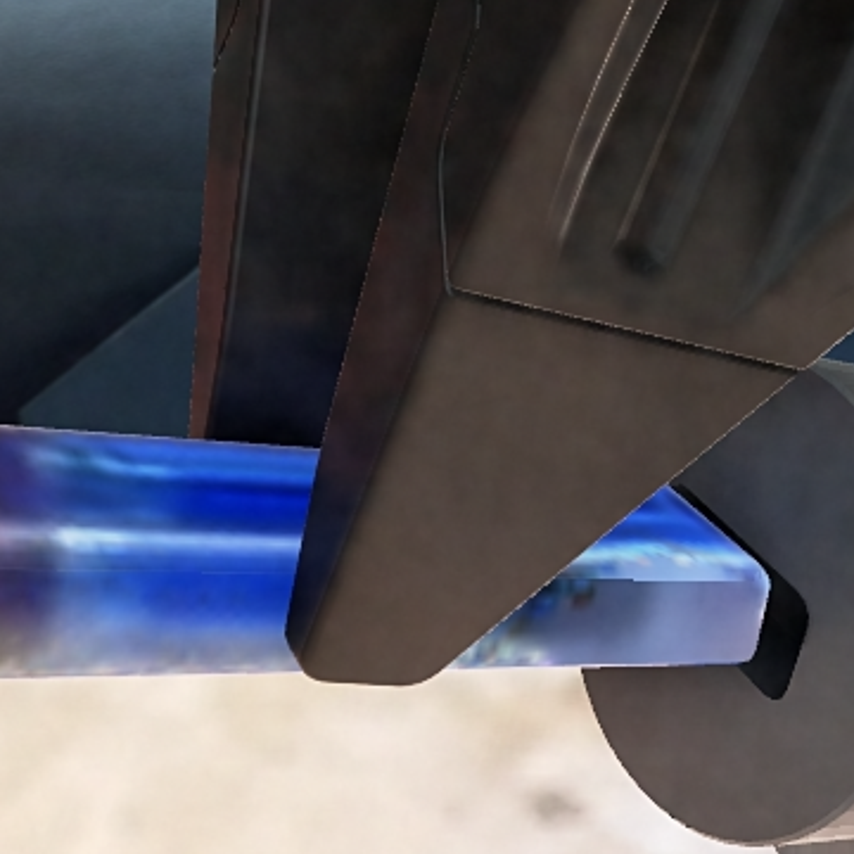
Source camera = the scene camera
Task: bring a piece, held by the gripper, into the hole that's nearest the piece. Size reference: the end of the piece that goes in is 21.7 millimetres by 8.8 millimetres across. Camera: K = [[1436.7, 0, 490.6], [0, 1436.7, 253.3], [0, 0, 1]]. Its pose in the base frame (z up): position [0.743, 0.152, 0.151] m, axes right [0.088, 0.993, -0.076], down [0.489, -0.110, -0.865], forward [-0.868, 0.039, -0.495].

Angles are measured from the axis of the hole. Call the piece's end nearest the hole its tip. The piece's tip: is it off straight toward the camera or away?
Toward, by 5°.
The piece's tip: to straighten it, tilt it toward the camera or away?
Away, by 5°.
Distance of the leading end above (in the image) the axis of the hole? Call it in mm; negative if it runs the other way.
2
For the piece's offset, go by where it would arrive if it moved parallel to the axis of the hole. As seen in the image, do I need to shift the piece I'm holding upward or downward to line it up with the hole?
downward
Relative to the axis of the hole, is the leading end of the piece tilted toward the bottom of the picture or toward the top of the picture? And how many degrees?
Up, 1°
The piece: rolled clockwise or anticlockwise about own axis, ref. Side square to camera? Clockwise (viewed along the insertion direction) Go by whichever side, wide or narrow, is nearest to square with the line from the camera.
Clockwise
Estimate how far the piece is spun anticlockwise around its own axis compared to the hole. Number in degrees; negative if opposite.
4
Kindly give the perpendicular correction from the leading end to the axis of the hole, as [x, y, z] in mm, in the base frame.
[1.4, -0.2, -1.4]
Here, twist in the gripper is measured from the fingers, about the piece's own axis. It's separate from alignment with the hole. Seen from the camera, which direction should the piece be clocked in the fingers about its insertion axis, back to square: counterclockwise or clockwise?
clockwise
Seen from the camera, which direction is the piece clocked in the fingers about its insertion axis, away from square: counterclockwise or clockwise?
counterclockwise
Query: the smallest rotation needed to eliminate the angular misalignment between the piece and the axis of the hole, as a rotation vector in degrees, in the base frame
[-4, 0, 3]
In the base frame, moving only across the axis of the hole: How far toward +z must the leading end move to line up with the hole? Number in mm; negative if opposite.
-1
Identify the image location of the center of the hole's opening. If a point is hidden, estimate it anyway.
(723, 585)
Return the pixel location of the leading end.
(706, 562)
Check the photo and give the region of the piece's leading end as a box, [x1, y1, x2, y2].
[642, 478, 779, 657]
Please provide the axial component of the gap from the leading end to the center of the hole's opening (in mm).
2 mm
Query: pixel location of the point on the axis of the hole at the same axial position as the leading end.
(707, 585)
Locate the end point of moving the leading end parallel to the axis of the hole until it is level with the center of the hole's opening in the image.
(722, 563)
